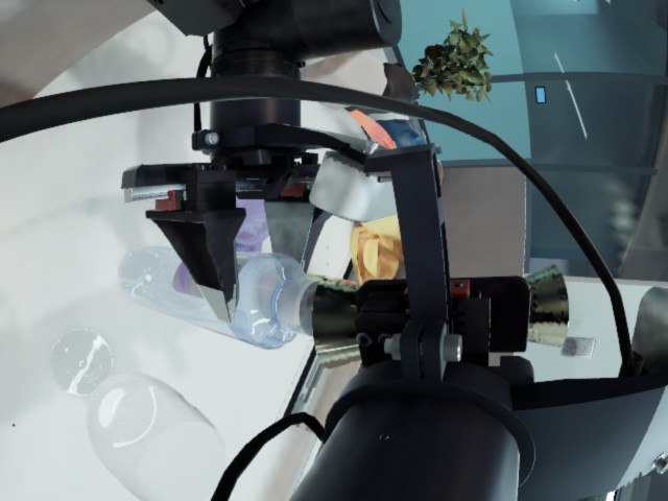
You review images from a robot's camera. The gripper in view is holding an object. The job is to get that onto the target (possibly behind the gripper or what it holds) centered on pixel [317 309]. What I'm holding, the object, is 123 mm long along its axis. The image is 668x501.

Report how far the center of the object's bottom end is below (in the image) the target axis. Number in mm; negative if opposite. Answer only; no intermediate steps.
6.2
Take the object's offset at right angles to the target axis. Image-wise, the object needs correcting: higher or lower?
Higher
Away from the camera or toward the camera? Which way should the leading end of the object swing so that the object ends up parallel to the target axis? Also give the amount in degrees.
away, 12°
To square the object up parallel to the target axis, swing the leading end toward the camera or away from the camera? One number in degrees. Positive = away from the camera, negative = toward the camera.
12
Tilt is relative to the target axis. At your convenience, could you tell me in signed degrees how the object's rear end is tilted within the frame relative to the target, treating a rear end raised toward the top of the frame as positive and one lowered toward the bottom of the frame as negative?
+11°
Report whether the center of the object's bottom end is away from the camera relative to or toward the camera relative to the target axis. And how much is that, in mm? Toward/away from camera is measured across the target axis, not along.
toward, 2.2 mm
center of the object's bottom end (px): (330, 322)
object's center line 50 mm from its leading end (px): (420, 318)
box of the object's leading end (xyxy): [311, 275, 344, 368]
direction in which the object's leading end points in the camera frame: [-0.94, 0.09, 0.32]
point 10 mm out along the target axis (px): (331, 311)
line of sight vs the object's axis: 70°
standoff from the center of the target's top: 11.6 mm
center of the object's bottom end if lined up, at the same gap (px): (334, 311)
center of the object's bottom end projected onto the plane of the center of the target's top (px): (313, 319)
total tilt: 16°
